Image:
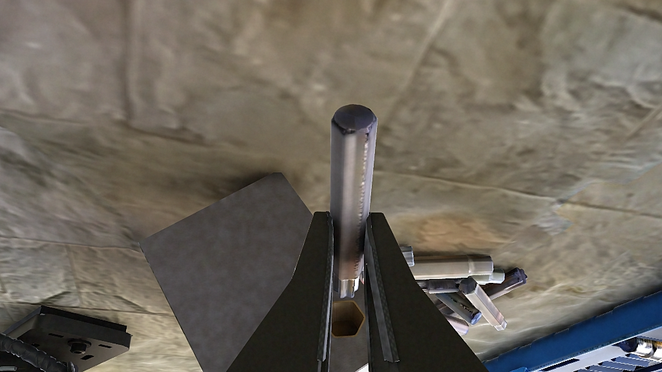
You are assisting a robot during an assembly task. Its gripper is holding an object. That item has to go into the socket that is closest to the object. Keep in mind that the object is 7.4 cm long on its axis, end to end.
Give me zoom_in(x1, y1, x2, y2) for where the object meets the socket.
zoom_in(270, 210, 430, 370)
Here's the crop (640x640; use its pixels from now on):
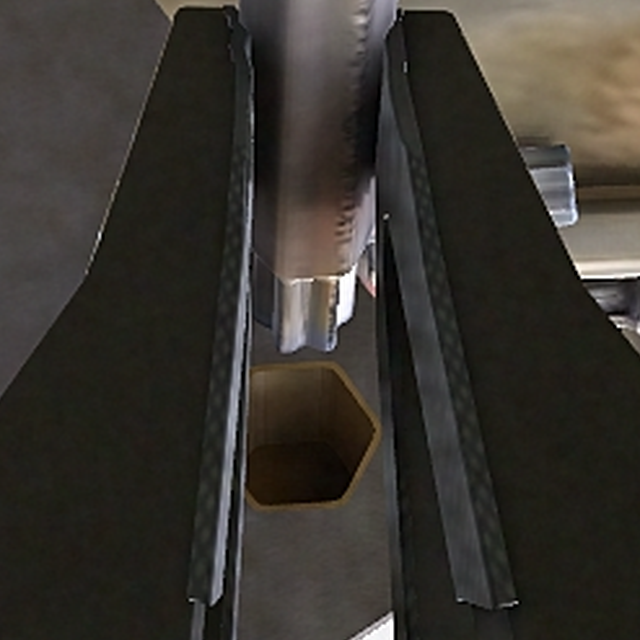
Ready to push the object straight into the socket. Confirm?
Not yet. Swing the object's tail end 9° towards the camera, pivoting on its leading end. Then guide it straight in.
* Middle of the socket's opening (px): (296, 435)
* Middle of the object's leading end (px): (302, 317)
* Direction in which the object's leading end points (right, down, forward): [-0.01, 0.68, 0.73]
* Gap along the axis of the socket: 28.0 mm
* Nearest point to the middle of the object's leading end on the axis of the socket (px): (299, 316)
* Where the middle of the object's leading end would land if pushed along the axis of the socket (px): (298, 436)
